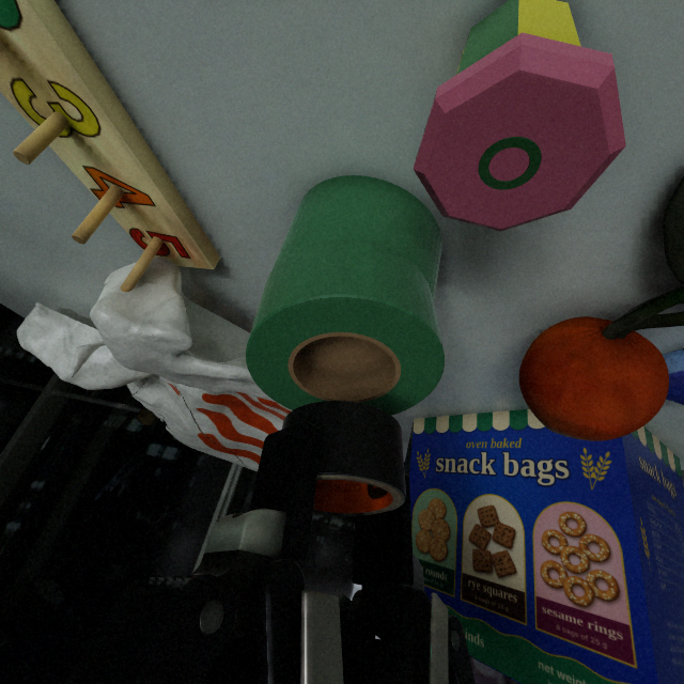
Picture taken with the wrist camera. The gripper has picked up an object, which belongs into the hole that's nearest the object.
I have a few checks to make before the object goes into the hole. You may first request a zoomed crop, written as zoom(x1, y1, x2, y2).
zoom(200, 220, 520, 540)
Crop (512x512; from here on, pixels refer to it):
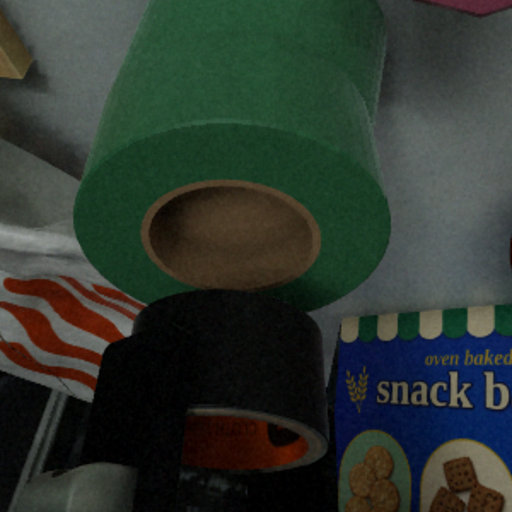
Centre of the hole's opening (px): (230, 242)
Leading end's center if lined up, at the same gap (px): (226, 342)
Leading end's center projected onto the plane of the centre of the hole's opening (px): (231, 236)
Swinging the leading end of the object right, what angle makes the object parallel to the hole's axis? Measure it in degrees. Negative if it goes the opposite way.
0
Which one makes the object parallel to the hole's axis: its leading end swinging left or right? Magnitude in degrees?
0°
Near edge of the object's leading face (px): (229, 287)
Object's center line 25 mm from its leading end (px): (221, 443)
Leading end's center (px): (227, 336)
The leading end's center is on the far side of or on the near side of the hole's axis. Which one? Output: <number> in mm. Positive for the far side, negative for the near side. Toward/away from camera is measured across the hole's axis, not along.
-3.0
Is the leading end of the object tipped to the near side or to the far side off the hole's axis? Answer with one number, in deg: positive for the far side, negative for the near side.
-3
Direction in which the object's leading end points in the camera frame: [0.05, -0.76, 0.65]
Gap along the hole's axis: 31.7 mm
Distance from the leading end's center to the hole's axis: 3.0 mm
